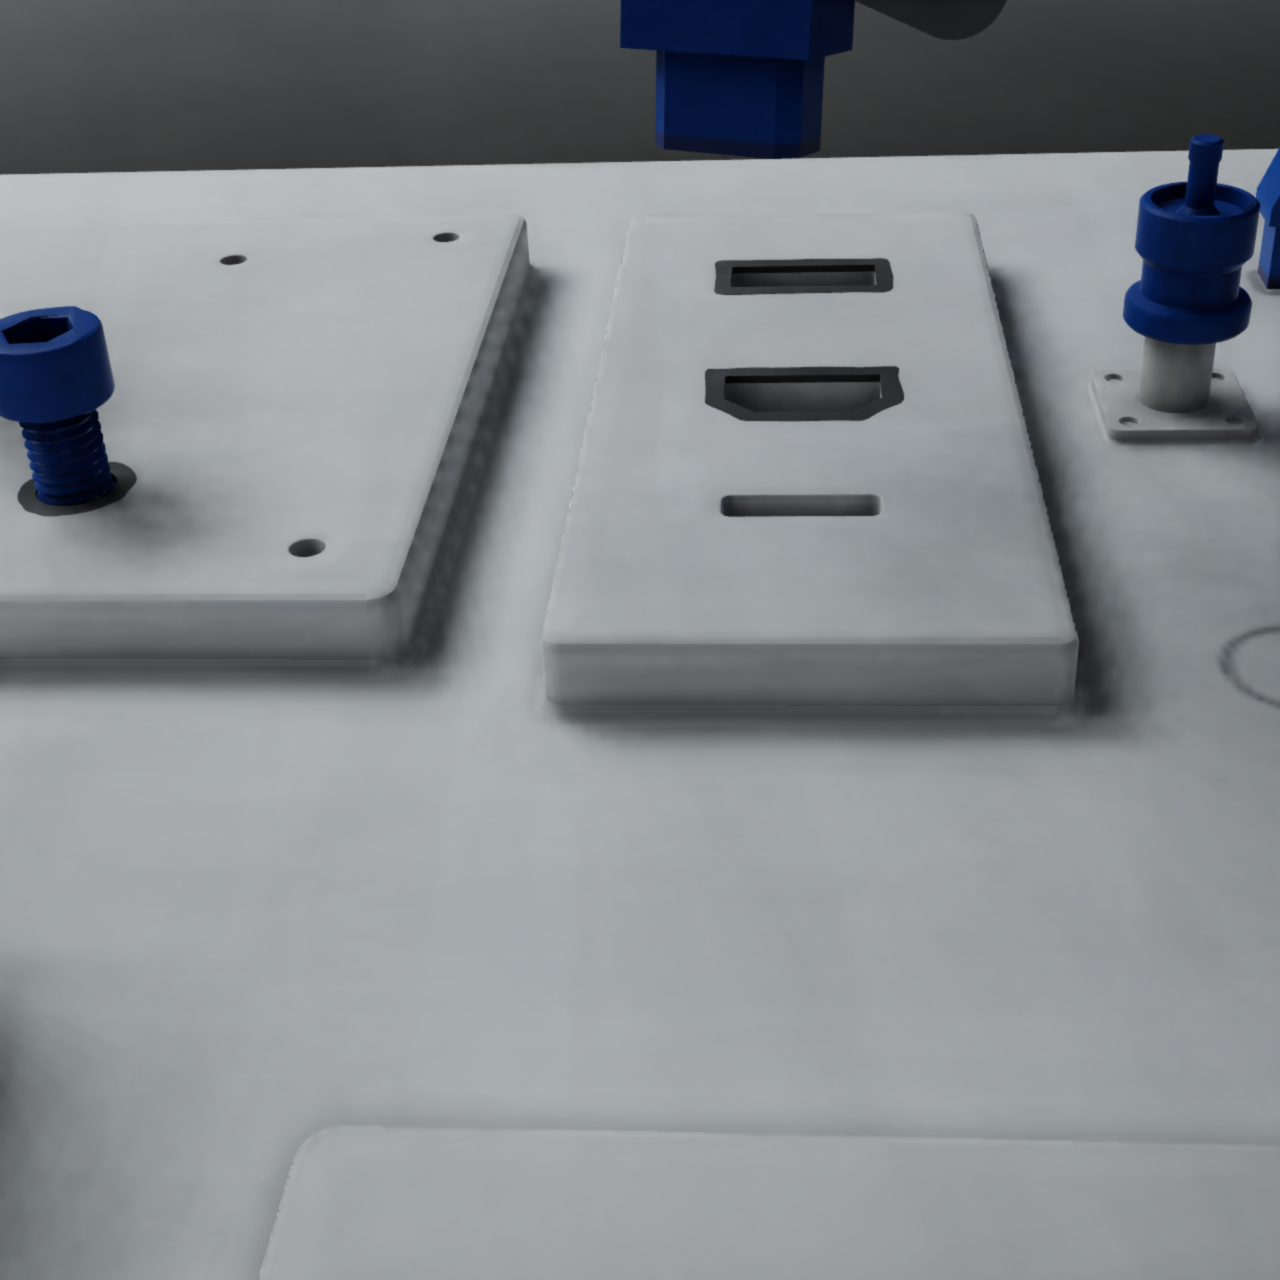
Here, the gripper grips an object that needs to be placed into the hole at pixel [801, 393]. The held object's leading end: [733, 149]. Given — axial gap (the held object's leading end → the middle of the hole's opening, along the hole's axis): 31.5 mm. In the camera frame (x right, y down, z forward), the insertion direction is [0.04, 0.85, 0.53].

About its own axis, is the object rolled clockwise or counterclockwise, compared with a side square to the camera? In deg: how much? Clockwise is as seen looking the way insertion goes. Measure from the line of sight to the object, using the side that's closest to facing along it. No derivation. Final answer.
23.9° clockwise
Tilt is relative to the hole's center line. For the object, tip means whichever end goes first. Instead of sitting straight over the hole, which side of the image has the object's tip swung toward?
Left
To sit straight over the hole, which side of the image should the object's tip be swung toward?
Right
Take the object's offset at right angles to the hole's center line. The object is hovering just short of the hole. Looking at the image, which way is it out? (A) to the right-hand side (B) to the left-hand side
B
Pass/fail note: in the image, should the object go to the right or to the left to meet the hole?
To the right
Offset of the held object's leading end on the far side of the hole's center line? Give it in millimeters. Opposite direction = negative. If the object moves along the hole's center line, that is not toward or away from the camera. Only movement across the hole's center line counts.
-7.4
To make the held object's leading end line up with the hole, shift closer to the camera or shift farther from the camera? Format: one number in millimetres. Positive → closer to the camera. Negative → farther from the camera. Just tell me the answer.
-7.4
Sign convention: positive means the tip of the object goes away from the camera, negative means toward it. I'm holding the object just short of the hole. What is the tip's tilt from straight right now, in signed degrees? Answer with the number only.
-9.1
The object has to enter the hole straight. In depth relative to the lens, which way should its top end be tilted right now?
Toward the lens
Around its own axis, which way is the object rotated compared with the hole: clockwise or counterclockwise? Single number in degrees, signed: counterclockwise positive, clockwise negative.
-22.4
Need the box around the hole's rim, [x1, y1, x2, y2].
[724, 376, 879, 410]
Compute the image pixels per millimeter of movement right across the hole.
8.6
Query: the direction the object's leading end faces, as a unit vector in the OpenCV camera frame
[-0.01, 0.92, 0.40]
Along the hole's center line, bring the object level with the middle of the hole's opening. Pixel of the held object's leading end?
[737, 421]
